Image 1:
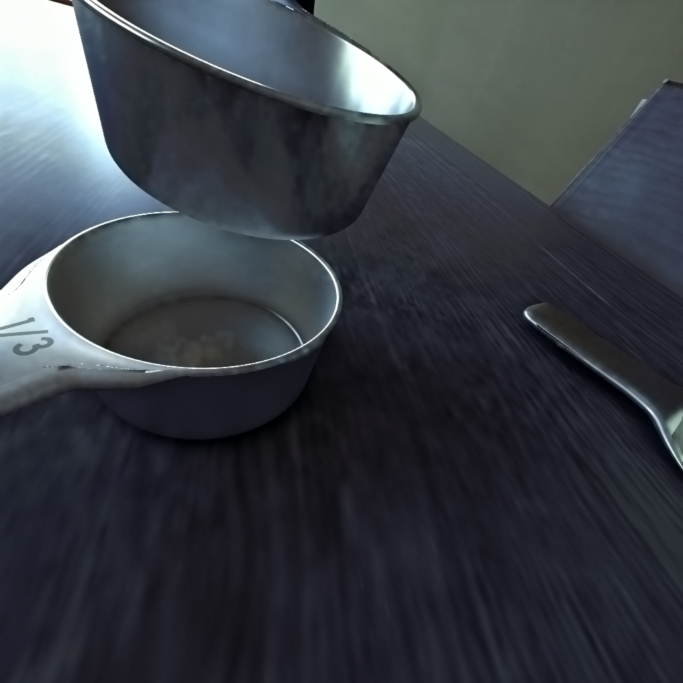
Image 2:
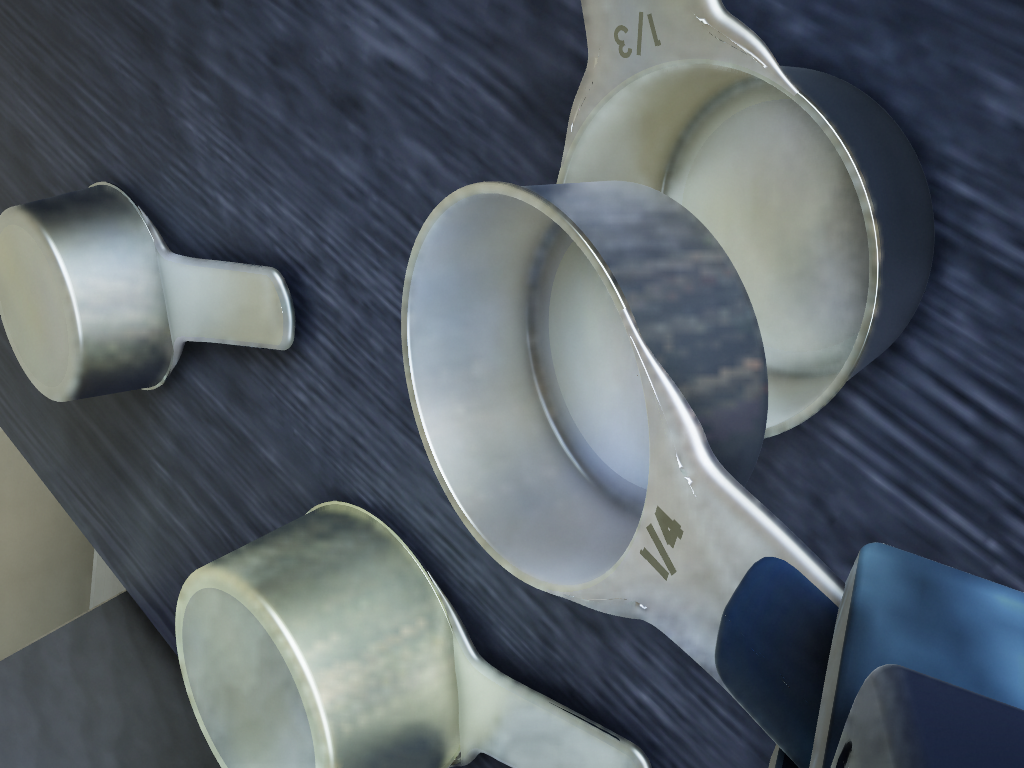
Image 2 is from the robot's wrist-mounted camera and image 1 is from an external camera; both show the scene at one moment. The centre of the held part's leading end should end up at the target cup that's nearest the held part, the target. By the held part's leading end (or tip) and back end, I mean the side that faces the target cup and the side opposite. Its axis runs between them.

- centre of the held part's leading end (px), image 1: (249, 167)
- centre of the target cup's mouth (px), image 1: (210, 271)
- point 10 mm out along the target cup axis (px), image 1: (210, 233)
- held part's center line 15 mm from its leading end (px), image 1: (260, 93)
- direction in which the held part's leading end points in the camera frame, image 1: [-0.33, 0.62, 0.71]
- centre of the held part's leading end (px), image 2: (639, 356)
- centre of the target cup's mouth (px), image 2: (696, 256)
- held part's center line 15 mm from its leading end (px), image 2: (564, 378)
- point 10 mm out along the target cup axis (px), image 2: (660, 267)
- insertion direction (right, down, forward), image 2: [0.69, -0.25, 0.67]
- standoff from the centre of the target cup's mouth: 22.6 mm
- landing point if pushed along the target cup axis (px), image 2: (722, 324)
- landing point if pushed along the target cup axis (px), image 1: (244, 255)

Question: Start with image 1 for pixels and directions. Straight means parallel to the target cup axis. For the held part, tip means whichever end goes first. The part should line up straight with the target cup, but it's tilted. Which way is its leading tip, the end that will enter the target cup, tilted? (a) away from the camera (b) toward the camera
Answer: a

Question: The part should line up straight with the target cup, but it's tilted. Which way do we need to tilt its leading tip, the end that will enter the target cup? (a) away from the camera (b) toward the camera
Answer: b

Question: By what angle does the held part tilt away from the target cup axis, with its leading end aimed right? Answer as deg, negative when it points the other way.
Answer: -4

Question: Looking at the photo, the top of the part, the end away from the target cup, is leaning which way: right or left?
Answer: right

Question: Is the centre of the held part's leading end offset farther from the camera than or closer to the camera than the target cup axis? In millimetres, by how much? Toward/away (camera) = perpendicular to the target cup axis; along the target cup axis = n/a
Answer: 9.4 mm farther

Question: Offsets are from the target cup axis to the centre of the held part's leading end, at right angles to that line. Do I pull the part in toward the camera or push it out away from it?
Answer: Pull it in toward the camera, 9.4 mm.
